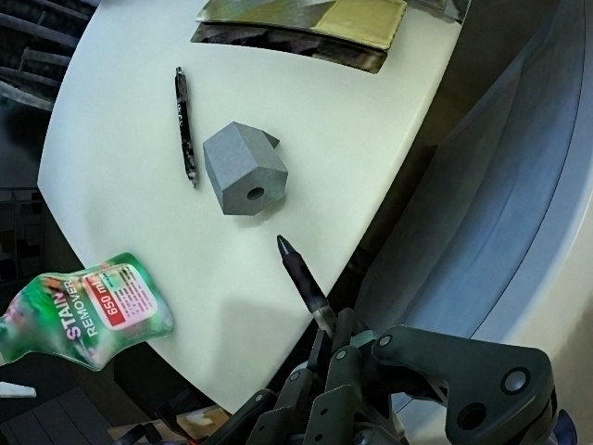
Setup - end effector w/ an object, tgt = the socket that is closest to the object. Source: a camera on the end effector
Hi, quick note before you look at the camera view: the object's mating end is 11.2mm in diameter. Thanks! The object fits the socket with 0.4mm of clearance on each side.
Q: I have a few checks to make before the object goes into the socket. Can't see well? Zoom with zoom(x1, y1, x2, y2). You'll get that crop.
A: zoom(210, 130, 380, 300)
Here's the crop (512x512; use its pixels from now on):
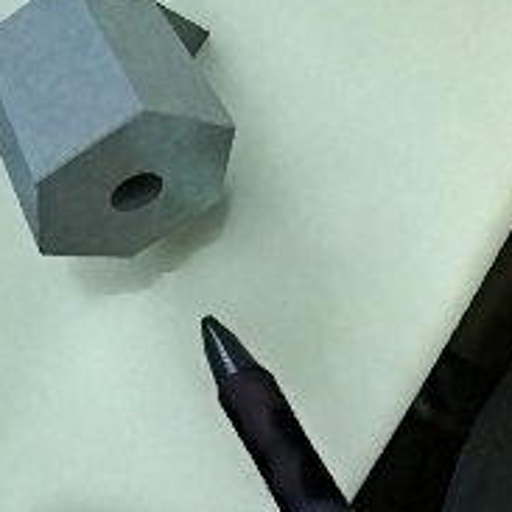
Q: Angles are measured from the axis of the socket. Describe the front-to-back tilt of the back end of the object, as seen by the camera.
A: Leaning toward the camera
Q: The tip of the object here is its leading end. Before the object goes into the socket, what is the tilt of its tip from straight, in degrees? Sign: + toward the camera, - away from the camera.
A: -3°
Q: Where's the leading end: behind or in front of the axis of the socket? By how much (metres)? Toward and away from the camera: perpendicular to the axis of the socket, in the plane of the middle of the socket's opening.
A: Behind, 0.0022 m
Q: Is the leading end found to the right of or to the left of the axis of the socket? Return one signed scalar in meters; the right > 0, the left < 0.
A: 0.0005
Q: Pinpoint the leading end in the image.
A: [206, 319]
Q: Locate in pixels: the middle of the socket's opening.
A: [136, 192]
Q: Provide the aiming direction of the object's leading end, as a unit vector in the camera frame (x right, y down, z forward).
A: [-0.46, -0.76, 0.45]
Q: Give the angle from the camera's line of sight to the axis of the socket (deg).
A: 56 deg
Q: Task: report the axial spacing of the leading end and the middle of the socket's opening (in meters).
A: 0.0318 m
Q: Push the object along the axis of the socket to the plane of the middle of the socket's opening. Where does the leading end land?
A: [141, 196]
